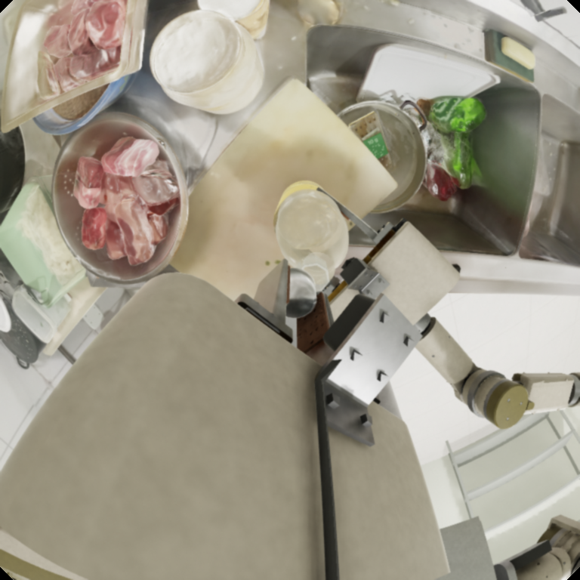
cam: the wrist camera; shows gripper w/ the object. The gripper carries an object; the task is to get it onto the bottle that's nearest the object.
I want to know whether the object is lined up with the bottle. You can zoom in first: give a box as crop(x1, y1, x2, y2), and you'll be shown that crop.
crop(250, 230, 360, 340)
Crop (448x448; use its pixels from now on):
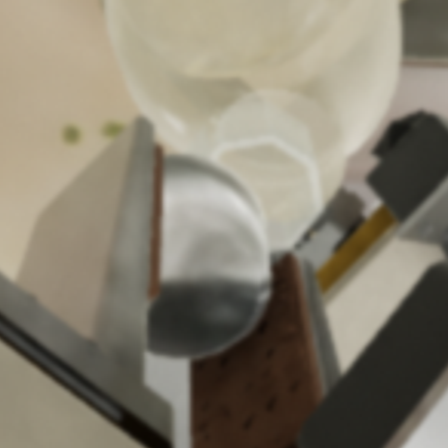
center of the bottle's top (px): [257, 198]
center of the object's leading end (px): [180, 231]
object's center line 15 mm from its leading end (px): [179, 274]
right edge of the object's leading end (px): [265, 225]
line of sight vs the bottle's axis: 27°
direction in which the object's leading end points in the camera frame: [0.02, -0.49, 0.87]
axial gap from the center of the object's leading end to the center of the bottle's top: 3.9 mm
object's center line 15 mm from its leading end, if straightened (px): [181, 275]
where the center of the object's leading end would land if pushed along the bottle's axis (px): [180, 220]

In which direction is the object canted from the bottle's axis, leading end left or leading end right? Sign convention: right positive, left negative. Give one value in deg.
1

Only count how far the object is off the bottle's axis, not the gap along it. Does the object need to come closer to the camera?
Yes.
